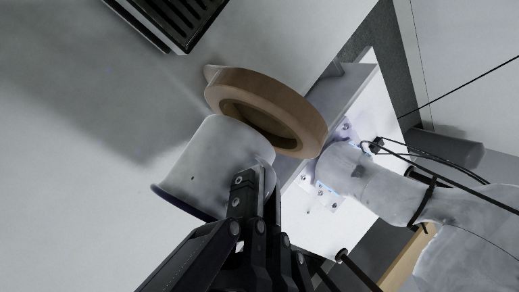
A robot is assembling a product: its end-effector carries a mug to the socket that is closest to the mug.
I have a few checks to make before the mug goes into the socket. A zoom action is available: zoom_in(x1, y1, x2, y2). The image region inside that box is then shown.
zoom_in(180, 50, 360, 230)
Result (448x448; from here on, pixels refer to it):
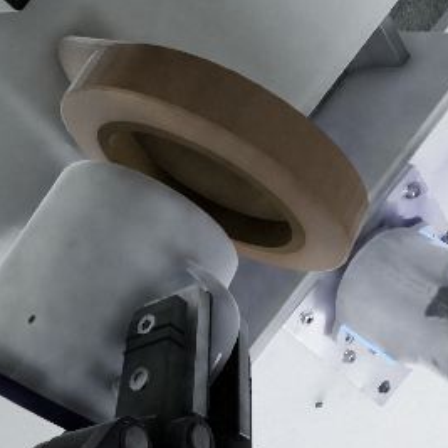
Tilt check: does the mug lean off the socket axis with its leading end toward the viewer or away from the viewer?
Away
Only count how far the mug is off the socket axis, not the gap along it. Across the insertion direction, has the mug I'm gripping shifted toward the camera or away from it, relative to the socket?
It has shifted away from the camera.
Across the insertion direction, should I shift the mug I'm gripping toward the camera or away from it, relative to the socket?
I should shift it toward the camera.
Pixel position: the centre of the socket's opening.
(198, 195)
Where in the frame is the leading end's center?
(154, 216)
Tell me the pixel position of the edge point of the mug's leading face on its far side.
(143, 240)
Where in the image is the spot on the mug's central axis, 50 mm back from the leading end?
(92, 323)
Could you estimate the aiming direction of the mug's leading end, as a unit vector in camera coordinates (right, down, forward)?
[0.44, -0.83, 0.33]
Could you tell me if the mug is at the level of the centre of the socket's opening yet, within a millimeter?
No
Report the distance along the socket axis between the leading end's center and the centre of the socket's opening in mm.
15 mm
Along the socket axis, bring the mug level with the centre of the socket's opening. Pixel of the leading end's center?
(171, 186)
